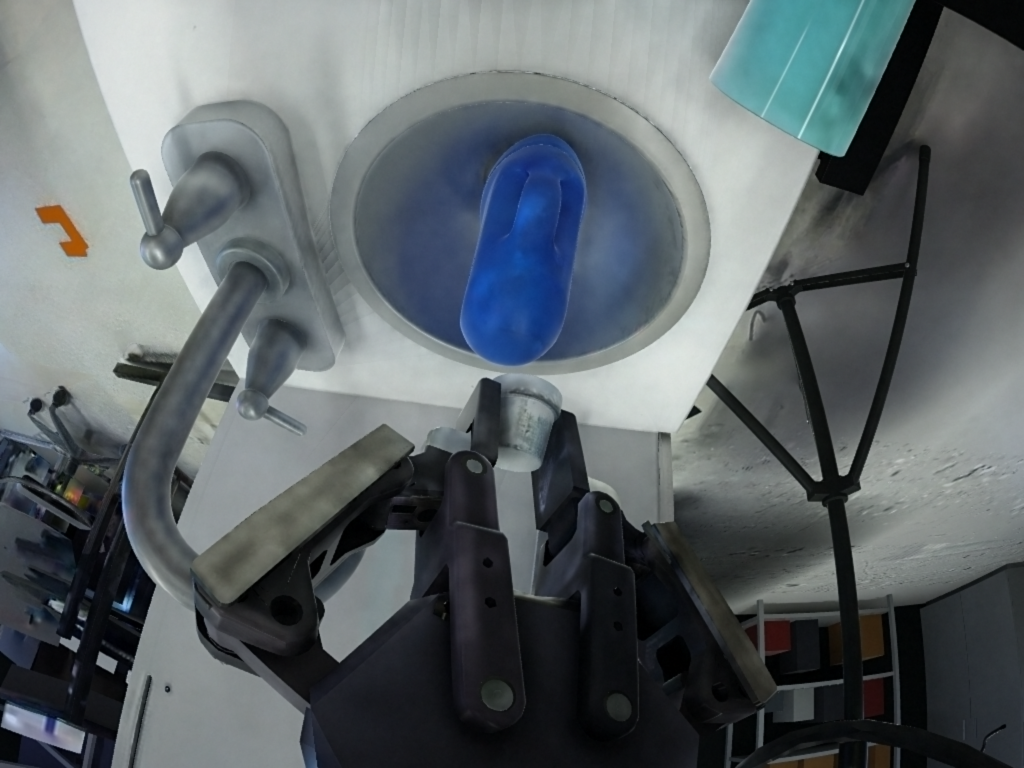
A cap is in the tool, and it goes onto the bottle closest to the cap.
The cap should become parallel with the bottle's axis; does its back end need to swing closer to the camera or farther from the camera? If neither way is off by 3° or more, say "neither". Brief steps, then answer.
If it were straight, the cap would be seen about 55° from end-on
It's seen about 59° from end-on
Its back end leans 59 - 55 = 4° farther from the camera, so its leading end points closer to the camera
=> closer

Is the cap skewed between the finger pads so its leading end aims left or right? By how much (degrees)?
right, 1°

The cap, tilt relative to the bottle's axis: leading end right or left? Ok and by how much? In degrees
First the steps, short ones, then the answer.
Leading end at (525, 394)
20 mm back along its center line: (514, 447)
If it were straight, that would be at (518, 446)
The difference has a component of 3.9 px left
At about 3.19 px/mm, that's 3.9 / 3.19 = 1.2 mm
Its back end leans asin(1.2 / 20) = 3° that way, so its leading end points right
=> right, 3°
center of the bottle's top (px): (508, 346)
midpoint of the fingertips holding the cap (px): (515, 417)
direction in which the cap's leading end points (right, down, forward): [0.19, -0.83, 0.53]
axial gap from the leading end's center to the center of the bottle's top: 19.9 mm
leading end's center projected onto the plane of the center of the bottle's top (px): (531, 349)
